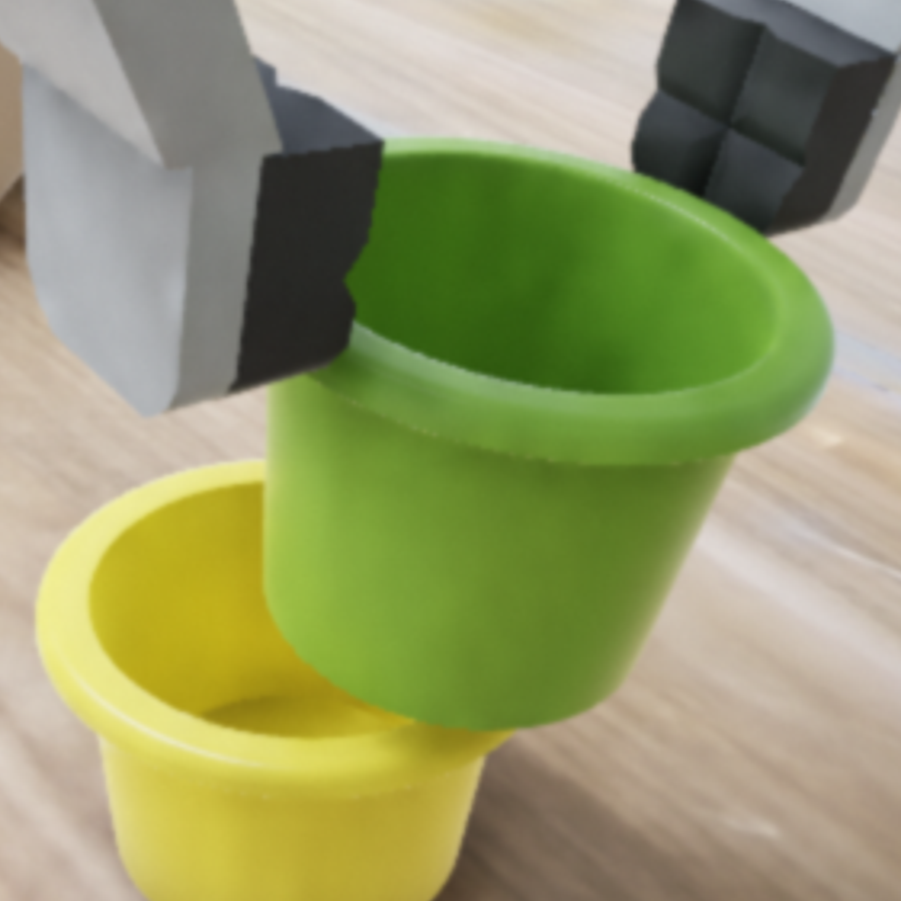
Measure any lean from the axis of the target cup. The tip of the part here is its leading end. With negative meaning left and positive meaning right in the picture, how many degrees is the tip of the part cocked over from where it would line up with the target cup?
-3°
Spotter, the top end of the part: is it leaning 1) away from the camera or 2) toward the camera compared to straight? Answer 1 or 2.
2
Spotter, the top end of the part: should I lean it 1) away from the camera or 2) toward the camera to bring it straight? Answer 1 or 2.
1
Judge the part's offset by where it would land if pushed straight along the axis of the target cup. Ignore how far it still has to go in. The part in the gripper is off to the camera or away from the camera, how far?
To the camera, 3.4 mm.
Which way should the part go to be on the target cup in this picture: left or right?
left
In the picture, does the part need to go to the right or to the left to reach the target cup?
It needs to go to the left.
